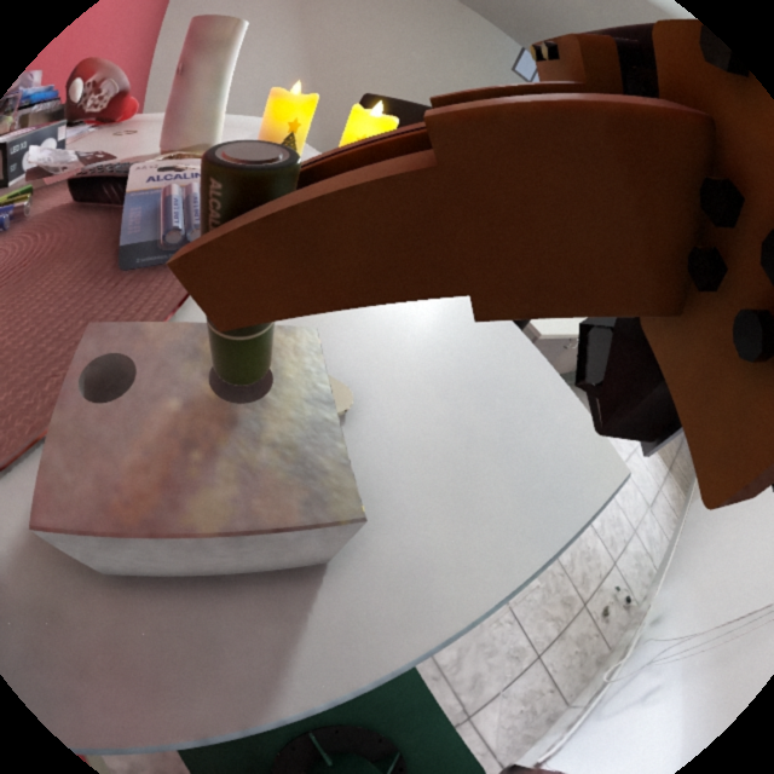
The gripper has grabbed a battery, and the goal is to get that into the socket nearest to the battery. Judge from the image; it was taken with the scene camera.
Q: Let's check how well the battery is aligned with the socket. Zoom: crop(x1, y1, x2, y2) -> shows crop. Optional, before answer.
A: crop(80, 130, 480, 530)
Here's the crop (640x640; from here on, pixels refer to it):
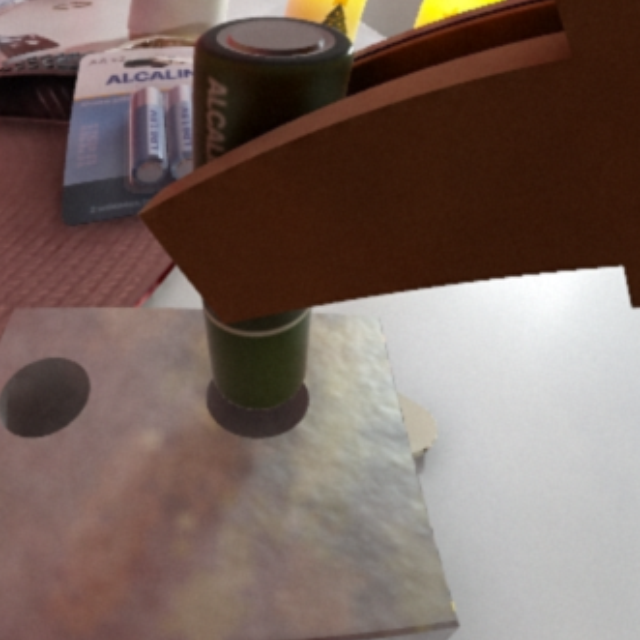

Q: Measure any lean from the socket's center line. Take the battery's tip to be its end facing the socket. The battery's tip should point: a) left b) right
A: a

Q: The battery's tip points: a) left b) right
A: b

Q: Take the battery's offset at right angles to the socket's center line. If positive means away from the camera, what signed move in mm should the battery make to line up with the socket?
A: -1 mm

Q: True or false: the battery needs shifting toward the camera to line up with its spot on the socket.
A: True

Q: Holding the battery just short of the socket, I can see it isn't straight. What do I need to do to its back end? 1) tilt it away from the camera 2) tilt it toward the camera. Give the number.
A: 1

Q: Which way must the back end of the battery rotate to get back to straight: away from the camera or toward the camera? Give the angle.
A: Away from the camera, 9°

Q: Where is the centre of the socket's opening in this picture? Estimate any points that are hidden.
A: (257, 396)

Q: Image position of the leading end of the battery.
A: (259, 376)

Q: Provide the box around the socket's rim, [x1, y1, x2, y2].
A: [205, 359, 308, 438]

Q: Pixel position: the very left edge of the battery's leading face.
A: (216, 376)

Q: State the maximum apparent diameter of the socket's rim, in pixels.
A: 103

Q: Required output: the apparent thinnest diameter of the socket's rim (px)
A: 79

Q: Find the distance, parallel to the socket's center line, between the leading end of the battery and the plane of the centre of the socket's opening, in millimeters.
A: 4 mm

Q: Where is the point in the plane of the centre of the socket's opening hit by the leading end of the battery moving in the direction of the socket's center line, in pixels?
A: (258, 393)
